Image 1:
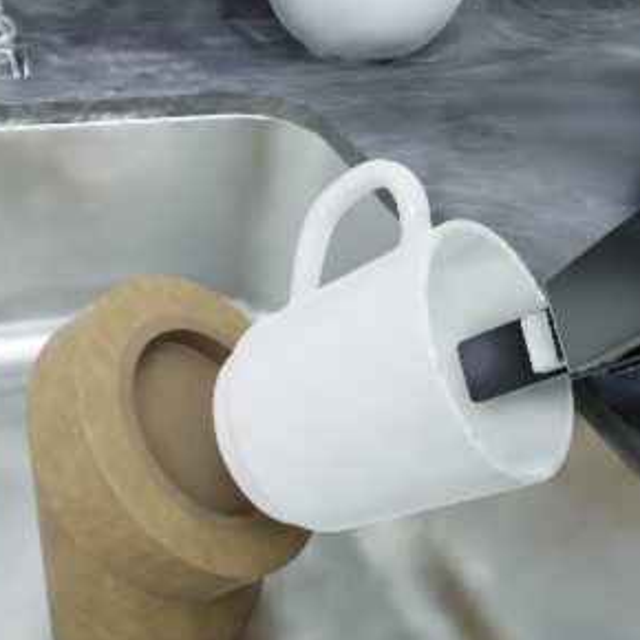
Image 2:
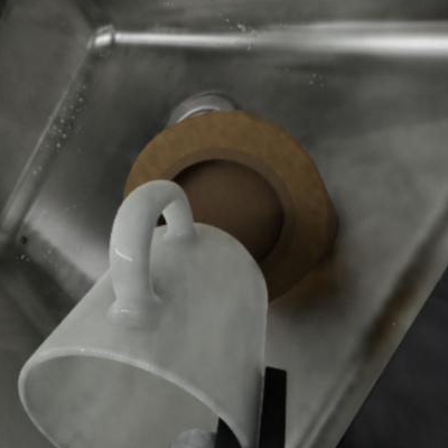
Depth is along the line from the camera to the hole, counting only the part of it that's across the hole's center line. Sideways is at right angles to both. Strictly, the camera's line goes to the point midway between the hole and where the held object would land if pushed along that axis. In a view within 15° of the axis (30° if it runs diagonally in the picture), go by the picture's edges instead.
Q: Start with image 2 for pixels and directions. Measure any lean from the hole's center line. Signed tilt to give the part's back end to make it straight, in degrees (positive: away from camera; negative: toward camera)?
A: -6°

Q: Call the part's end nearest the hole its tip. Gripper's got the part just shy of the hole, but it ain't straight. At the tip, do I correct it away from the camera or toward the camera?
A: Away

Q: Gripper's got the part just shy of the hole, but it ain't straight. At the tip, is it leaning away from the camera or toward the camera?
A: Toward

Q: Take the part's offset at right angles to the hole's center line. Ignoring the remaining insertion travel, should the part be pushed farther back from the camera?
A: No.

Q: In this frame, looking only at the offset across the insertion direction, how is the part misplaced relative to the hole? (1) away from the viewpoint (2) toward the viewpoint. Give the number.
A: 1

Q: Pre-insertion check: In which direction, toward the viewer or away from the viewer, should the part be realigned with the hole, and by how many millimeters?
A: Toward the viewer, 18 mm
